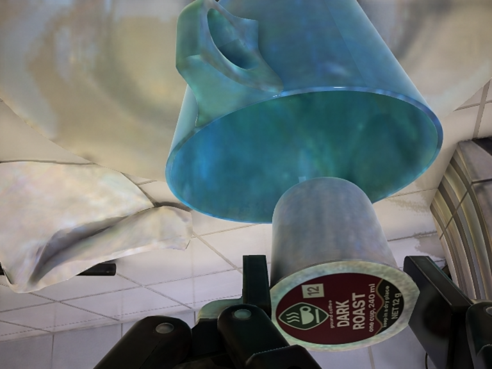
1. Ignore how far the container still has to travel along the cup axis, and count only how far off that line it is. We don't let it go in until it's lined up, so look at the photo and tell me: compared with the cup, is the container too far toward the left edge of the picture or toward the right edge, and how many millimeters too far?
Toward the right edge, 4.4 mm
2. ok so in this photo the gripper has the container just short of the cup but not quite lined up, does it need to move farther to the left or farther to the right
farther to the left
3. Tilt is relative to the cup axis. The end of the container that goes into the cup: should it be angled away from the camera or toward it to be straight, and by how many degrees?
Toward the camera, 21°
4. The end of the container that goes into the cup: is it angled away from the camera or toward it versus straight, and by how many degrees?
Away from the camera, 21°
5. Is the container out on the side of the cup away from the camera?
Yes
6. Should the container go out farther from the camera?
No
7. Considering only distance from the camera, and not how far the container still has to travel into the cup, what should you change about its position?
Move it closer to the camera
